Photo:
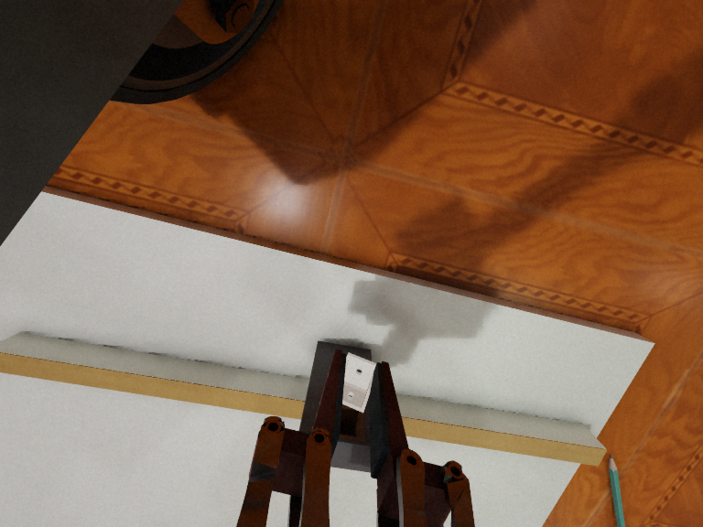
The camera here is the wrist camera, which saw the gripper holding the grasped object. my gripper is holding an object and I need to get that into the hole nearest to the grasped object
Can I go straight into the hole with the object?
Not yet. Swing the object's back end 5° left, pivoting on its leading end. Roll it 14° counterclockwise, as seen from its back end. Move the object 1.7 mm left. Then push it straight in.
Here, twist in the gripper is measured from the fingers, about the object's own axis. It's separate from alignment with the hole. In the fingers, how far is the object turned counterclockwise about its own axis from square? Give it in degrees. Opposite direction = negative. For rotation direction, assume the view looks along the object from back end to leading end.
-12
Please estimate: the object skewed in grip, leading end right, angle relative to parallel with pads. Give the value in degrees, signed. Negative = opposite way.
0
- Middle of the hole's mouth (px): [342, 420]
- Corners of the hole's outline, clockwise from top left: [326, 405], [359, 410], [360, 437], [323, 431]
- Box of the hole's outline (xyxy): [323, 405, 360, 437]
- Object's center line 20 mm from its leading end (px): [359, 369]
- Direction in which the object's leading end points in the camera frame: [-0.27, 0.92, 0.29]
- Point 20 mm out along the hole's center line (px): [348, 395]
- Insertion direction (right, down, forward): [-0.19, 0.94, 0.28]
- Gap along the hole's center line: 20.9 mm
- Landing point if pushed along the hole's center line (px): [344, 421]
